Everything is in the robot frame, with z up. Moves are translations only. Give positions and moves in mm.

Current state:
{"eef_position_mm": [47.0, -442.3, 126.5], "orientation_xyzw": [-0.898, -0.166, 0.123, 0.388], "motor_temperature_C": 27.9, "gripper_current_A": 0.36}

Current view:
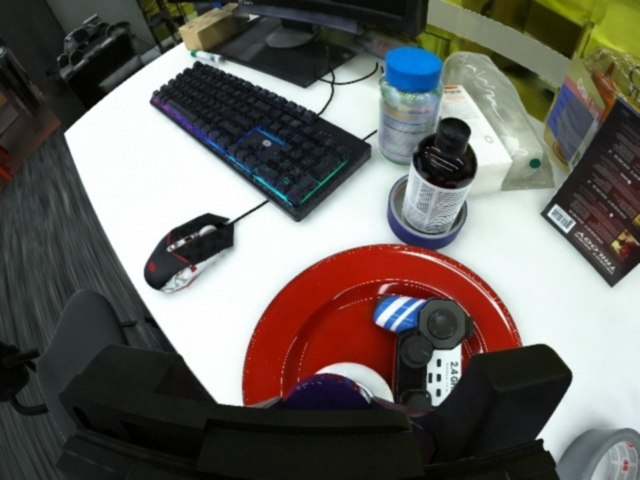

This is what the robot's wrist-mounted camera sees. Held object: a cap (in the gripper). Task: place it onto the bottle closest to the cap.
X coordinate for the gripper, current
47.0

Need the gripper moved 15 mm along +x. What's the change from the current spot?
[15.0, 0.0, 0.0]
